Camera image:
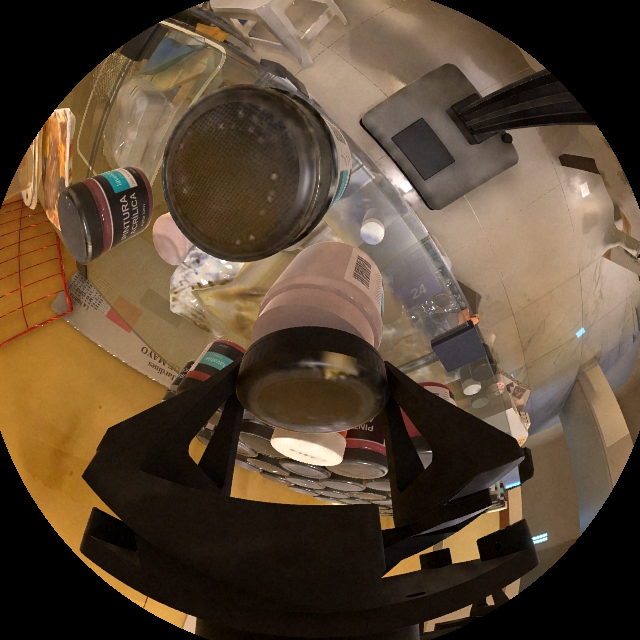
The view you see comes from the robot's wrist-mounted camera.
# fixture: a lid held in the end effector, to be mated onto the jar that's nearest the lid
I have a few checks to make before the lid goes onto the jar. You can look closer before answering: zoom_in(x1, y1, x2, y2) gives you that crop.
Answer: zoom_in(170, 240, 450, 520)
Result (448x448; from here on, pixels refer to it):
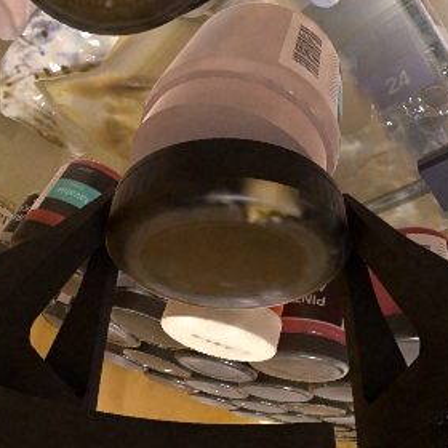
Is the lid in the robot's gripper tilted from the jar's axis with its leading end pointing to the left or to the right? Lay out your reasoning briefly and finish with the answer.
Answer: Leading end at (228, 224)
10 mm back along its center line: (227, 252)
If it were straight, that would be at (219, 251)
The difference has a component of 7.9 px to the right
At about 3.58 px/mm, that's 7.9 / 3.58 = 2.2 mm
Its tail end leans asin(2.2 / 10) = 13° that way, so its leading end points to the left
=> left
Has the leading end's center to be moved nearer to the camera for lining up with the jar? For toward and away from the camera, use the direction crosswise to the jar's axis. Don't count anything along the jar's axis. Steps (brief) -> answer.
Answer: Leading end at (228, 224), jar at (221, 187)
Gap along the axis ≈ 8.9 mm
Pushed straight on, it lands at (235, 201)
Its miss has a component of 9.3 px further from the camera
Scale that way ≈ 2.05 px/mm
Offset = 9.3 / 2.05 = 4.5 mm
=> yes
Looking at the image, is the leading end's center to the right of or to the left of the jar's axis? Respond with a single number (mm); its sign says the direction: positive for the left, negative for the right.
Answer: -5.6
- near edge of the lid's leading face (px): (259, 140)
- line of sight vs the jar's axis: 50 deg
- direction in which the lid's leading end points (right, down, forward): [0.01, -0.65, 0.76]
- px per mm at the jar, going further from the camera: 2.1
